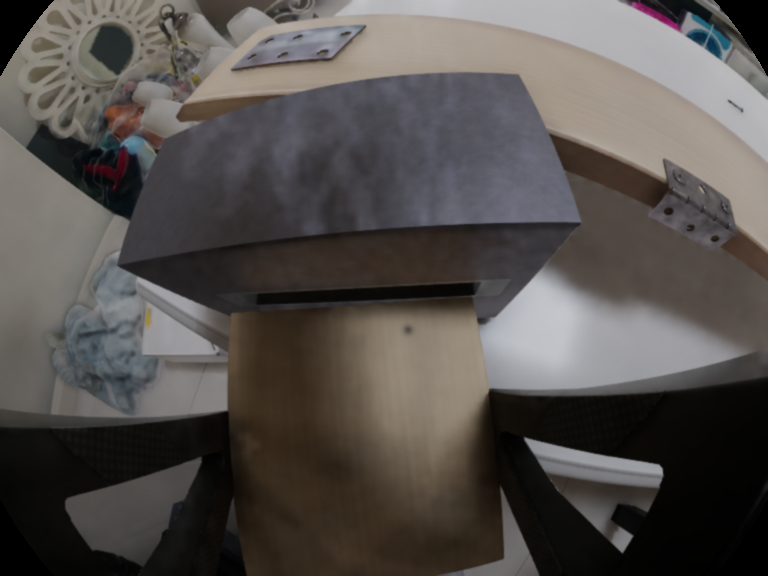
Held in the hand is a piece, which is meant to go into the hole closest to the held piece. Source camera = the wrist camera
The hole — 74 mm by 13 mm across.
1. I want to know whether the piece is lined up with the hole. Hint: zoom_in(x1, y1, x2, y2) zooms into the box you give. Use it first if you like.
zoom_in(170, 136, 610, 576)
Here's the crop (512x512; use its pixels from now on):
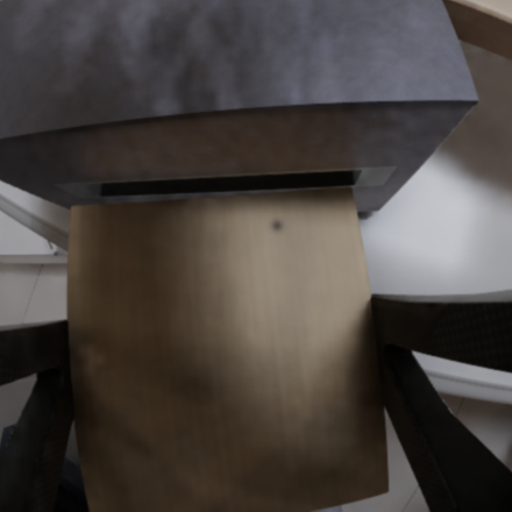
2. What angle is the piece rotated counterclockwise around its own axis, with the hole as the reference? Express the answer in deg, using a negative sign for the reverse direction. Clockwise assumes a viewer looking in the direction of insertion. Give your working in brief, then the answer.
Across its leading end, its midline runs from (78, 211) to (346, 193)
Matched to the hole, that would run from (89, 219) to (351, 184)
So it's rolled about 11° clockwise
Answer: -11
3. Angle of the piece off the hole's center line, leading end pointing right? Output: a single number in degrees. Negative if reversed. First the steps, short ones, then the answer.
Leading end at (210, 204)
50 mm back along its center line: (226, 405)
If it were straight, that would be at (210, 400)
The difference has a component of 15.4 px right
At about 4.21 px/mm, that's 15.4 / 4.21 = 3.7 mm
Its tail end leans asin(3.7 / 50) = 4° that way, so its leading end points left
Answer: -4
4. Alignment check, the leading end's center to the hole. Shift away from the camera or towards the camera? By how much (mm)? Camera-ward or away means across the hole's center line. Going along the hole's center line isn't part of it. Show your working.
Leading end at (210, 204), hole at (212, 185)
Gap along the axis ≈ 4.7 mm
Pushed straight in, it lands at (210, 186)
Its miss has a component of 0.9 px away from the camera
Scale that way ≈ 1.09 px/mm
Offset = 0.9 / 1.09 = 0.8 mm
Answer: Towards, 0.8 mm
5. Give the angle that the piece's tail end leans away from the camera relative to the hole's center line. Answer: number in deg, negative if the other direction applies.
-6
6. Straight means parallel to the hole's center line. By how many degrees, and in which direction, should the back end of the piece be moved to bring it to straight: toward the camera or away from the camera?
6°, away from the camera
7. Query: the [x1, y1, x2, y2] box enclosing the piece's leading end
[70, 185, 352, 218]
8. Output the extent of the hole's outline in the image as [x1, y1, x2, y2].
[77, 169, 362, 196]
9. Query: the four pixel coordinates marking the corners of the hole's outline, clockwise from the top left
(77, 184), (362, 169), (354, 185), (100, 196)
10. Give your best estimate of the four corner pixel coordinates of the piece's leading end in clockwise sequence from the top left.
(70, 205), (352, 185), (340, 200), (86, 218)
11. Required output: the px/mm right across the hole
3.9
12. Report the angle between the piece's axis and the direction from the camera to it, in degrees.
71°
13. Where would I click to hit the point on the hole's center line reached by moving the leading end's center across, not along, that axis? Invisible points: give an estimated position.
(211, 203)
